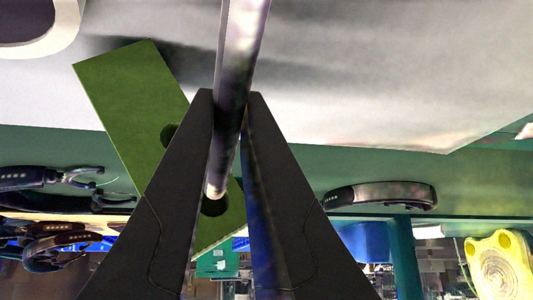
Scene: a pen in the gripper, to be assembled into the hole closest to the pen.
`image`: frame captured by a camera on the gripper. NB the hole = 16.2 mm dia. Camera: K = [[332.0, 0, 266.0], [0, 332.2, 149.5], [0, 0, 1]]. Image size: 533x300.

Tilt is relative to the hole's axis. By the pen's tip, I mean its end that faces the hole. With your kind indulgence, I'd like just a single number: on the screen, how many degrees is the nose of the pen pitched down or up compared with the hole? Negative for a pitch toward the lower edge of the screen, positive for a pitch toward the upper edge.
-6°

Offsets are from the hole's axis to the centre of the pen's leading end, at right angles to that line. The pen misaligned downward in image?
No

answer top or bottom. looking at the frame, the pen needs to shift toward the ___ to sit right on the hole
bottom

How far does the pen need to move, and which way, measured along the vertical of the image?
2.6 mm toward the bottom
